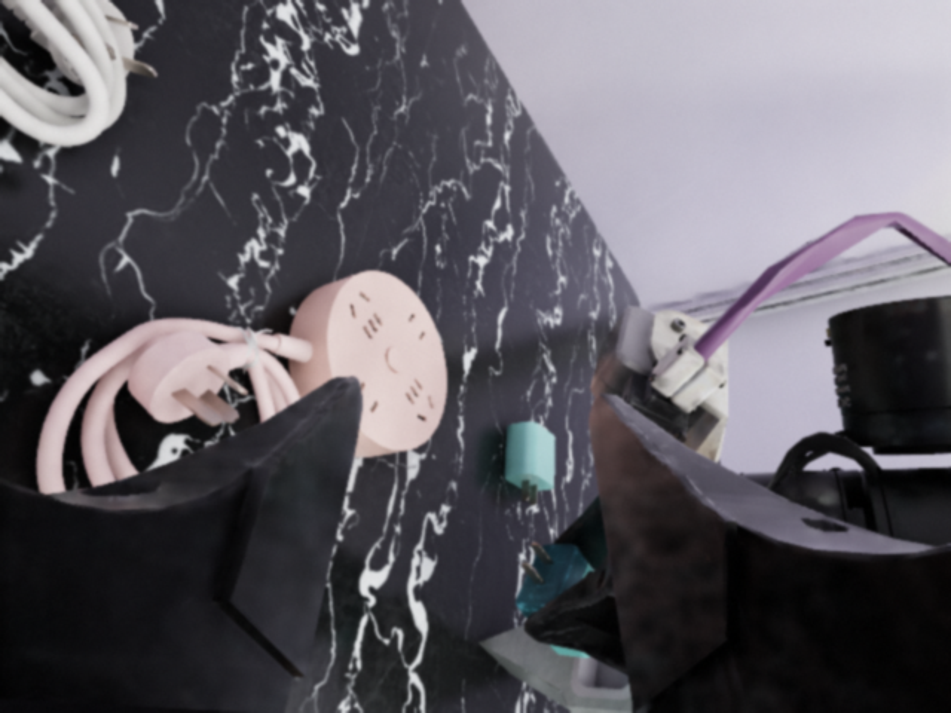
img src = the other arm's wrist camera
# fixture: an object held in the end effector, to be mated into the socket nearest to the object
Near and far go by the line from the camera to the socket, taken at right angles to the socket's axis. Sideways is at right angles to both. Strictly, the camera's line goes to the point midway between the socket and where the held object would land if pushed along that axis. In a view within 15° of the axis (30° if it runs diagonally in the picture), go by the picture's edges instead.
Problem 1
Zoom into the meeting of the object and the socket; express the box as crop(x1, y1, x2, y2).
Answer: crop(500, 483, 730, 713)
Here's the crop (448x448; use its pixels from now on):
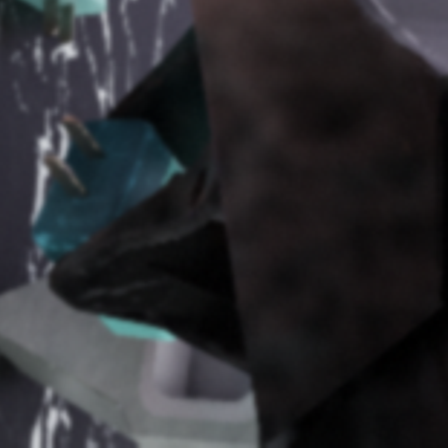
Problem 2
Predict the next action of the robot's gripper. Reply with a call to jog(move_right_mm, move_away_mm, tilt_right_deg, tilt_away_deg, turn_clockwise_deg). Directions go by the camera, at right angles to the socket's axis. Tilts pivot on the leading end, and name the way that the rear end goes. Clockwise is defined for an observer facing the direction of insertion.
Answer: jog(1.6, -1.7, -1, -11, -9)
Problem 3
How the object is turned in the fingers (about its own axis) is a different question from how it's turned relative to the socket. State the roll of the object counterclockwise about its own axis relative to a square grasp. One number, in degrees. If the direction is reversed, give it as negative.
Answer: -10
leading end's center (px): [167, 277]
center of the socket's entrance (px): [208, 319]
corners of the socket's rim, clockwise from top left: [170, 246], [265, 246], [252, 403], [149, 396]
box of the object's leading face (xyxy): [109, 217, 224, 346]
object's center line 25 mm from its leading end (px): [125, 222]
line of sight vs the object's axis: 46°
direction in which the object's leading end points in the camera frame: [0.54, 0.77, 0.35]
